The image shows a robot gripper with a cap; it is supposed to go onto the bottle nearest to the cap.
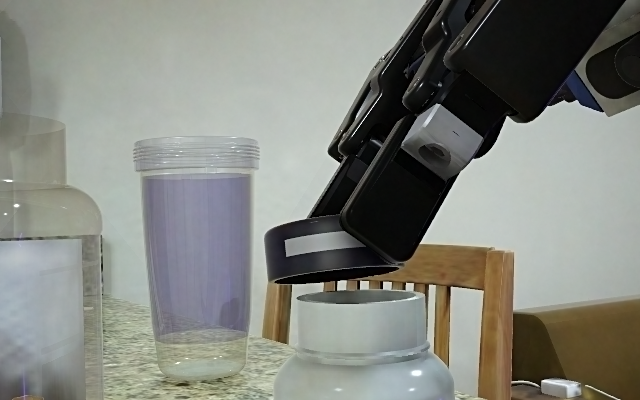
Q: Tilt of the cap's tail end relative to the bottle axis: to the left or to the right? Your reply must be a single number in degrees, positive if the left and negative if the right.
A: 5
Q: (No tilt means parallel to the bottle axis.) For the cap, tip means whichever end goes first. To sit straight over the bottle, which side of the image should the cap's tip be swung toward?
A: Left
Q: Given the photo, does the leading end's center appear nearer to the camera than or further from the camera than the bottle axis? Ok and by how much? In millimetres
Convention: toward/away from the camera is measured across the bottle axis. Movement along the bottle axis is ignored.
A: Can't tell exactly from this view: probably between 4.0 mm further and 15.0 mm further. I'd look again from closer, or from another side.
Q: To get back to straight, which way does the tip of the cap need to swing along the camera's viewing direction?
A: Away from the camera
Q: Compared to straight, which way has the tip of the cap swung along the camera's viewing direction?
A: Toward the camera
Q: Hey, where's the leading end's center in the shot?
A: (336, 275)
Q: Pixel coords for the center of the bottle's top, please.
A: (360, 296)
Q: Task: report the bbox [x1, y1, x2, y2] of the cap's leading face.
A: [268, 265, 405, 284]
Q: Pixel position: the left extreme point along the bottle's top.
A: (295, 297)
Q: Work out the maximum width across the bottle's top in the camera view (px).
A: 129 px
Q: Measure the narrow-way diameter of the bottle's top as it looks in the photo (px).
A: 14 px
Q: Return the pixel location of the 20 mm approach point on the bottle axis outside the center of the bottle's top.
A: (358, 224)
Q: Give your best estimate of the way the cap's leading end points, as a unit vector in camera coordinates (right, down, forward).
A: [0.11, 0.98, -0.19]
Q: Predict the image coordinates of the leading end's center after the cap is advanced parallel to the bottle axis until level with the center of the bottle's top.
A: (337, 294)
